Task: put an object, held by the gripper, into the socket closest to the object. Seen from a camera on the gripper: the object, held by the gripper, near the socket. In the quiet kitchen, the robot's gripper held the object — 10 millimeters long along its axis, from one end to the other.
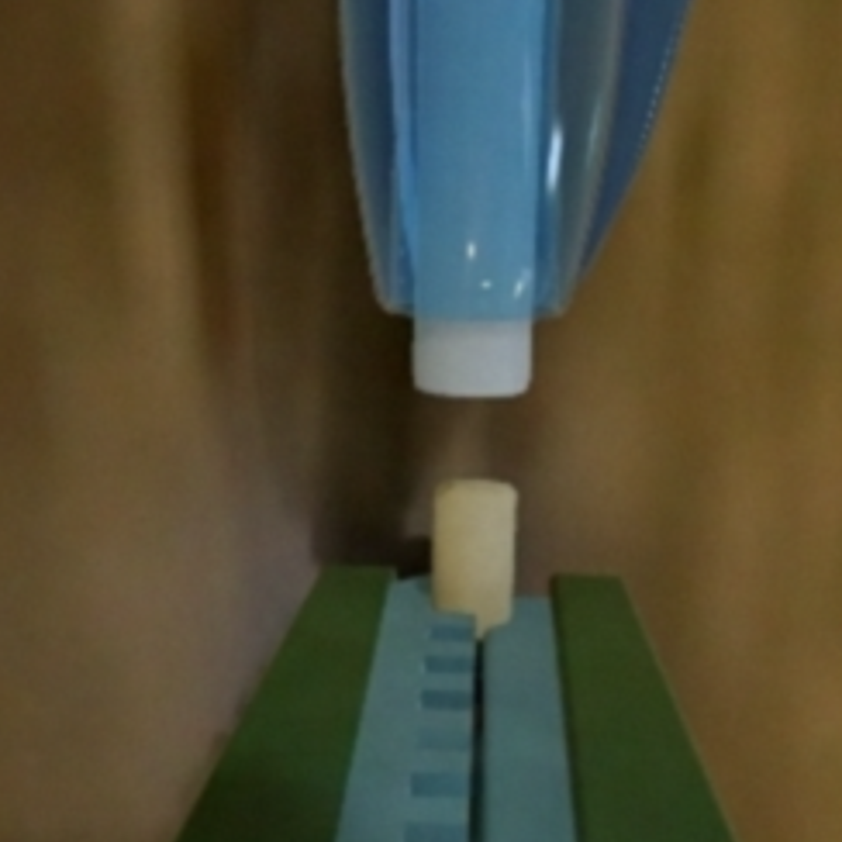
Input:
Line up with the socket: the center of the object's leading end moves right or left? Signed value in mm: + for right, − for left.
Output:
-0.3

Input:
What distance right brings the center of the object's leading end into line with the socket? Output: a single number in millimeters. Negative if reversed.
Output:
-0.3

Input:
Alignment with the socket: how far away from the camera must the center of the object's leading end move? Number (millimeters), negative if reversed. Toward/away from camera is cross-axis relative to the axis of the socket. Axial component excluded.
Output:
-9.5

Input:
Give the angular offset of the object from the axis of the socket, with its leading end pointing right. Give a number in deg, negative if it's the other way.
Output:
1

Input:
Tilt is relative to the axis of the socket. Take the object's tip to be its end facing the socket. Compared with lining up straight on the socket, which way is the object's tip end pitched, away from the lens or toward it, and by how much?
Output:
Away from the lens, 5°
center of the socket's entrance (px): (471,387)
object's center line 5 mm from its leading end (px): (471,597)
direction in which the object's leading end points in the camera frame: [0.03, -0.97, -0.26]
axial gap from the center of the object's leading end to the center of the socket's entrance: 5.7 mm
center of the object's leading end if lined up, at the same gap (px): (467,538)
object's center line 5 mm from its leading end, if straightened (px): (473,595)
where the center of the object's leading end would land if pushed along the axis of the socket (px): (478,350)
